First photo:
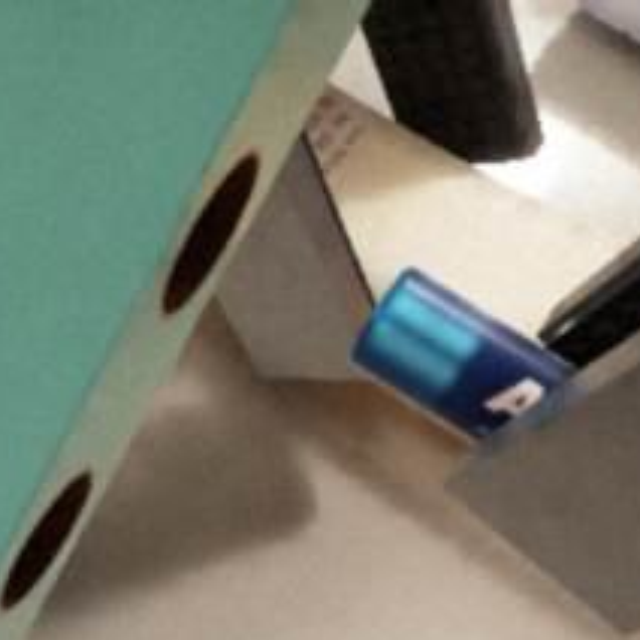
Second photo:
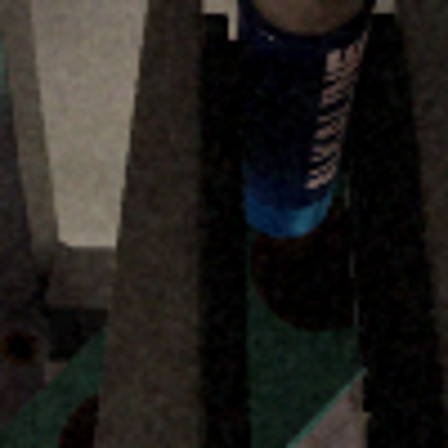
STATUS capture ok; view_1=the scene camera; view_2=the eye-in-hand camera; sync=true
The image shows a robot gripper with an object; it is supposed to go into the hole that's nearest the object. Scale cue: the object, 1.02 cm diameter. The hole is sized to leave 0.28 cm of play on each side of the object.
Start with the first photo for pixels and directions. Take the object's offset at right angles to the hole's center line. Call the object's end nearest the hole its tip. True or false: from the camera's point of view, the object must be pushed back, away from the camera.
False
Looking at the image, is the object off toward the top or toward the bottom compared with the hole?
It's off toward the top of the image.
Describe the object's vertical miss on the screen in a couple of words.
Too far up
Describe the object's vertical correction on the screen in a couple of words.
Move it down
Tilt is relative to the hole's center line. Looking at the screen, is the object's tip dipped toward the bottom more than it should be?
No
